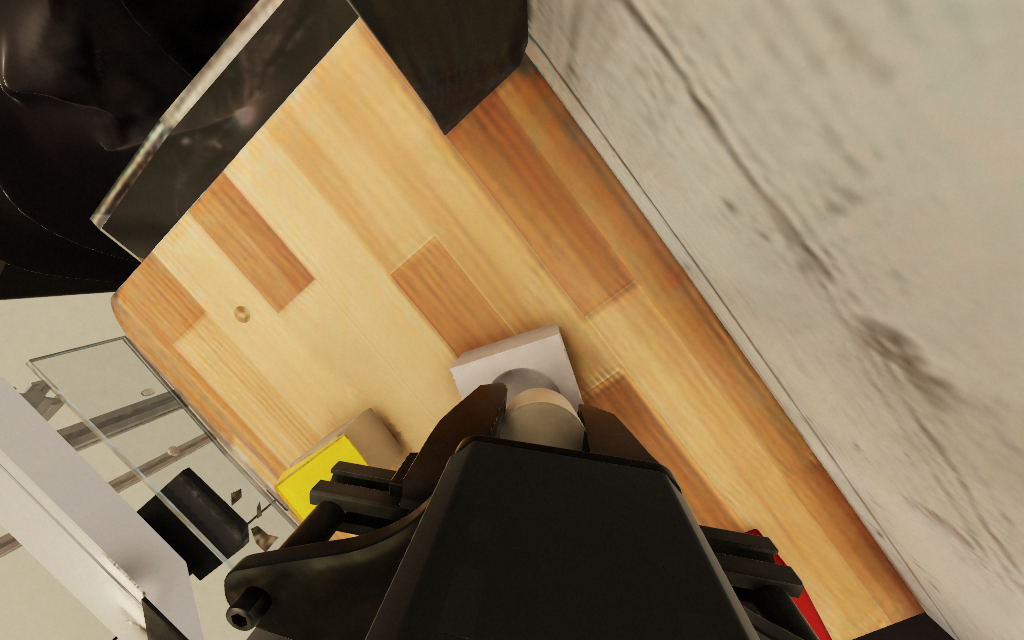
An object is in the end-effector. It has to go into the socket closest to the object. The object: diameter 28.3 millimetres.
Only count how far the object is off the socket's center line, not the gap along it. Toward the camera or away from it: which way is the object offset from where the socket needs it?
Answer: Away
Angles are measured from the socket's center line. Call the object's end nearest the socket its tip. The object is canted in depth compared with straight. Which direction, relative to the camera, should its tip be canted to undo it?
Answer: Toward the camera
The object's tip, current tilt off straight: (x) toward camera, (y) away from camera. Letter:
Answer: y
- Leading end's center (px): (539, 425)
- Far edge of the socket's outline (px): (521, 440)
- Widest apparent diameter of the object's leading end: 77 px
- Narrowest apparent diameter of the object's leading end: 74 px
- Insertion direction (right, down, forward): [0.09, -0.18, 0.98]
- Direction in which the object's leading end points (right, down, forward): [0.07, 0.08, 0.99]
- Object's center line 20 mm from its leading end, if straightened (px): (539, 458)
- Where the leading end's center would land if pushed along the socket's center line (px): (539, 410)
